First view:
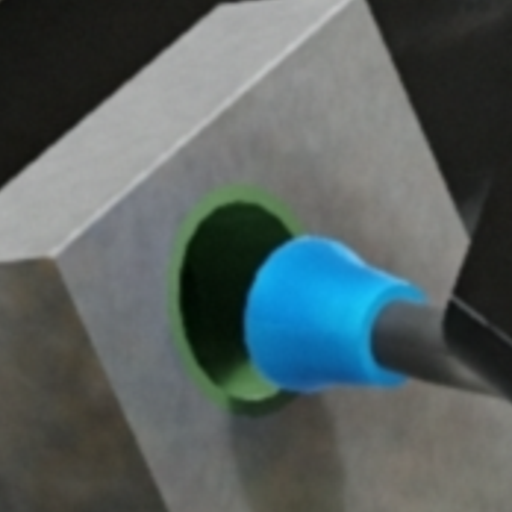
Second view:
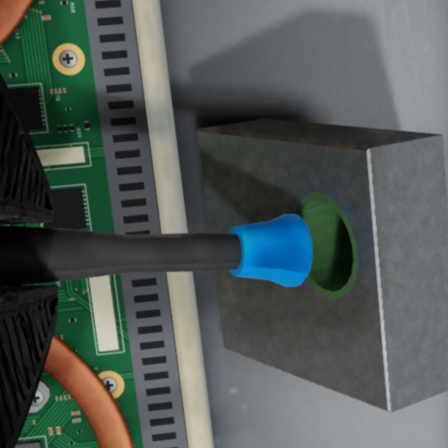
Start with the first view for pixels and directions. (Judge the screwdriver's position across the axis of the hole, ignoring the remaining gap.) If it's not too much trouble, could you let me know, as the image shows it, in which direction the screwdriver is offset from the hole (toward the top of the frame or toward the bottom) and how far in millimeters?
Toward the bottom of the frame, 1.4 mm
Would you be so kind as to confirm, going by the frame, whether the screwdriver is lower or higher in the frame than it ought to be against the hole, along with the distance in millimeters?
Lower, 1.4 mm
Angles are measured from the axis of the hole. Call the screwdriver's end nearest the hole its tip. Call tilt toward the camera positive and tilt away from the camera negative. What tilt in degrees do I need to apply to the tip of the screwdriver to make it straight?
+4°
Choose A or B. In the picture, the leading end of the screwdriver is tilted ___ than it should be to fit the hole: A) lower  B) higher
B
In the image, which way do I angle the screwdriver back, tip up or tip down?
Tip down
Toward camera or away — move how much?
0.8 mm toward the camera.
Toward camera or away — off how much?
0.8 mm away from the camera.
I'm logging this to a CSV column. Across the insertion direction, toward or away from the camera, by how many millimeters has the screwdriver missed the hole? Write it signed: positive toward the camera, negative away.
-0.8
